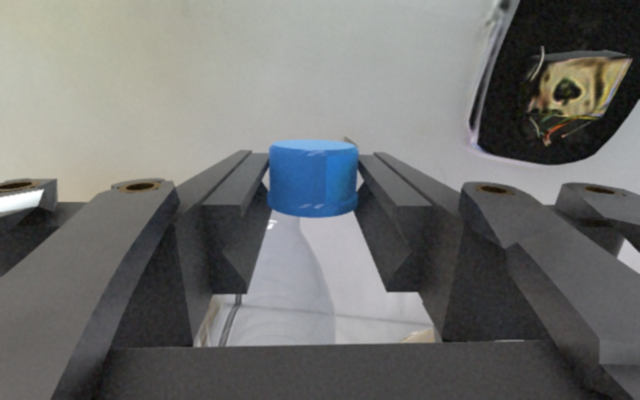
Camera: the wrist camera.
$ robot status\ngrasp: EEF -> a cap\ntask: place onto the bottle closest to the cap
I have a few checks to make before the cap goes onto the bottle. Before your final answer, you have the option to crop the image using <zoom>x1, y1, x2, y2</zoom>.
<zoom>150, 110, 440, 400</zoom>
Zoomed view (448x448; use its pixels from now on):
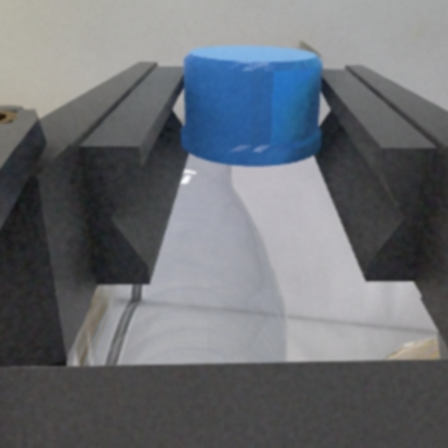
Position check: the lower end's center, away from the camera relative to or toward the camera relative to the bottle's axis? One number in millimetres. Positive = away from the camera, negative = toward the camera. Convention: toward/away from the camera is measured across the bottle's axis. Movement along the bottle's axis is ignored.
-7.1
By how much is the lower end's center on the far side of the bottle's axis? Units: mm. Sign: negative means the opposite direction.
-7.1
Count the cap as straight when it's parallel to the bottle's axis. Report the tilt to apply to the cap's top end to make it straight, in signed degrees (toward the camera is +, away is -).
+17°
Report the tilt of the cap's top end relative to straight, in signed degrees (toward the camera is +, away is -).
-17°
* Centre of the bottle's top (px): [181, 150]
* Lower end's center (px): [251, 141]
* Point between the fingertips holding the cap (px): [251, 109]
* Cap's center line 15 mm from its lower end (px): [252, 78]
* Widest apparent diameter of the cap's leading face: 139 px
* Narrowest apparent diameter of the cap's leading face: 44 px
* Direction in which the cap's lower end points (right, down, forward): [-0.03, 0.95, 0.31]
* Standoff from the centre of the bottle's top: 8.5 mm
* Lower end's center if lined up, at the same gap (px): [181, 122]
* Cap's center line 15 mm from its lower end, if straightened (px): [256, 85]
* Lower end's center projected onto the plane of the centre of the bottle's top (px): [249, 169]
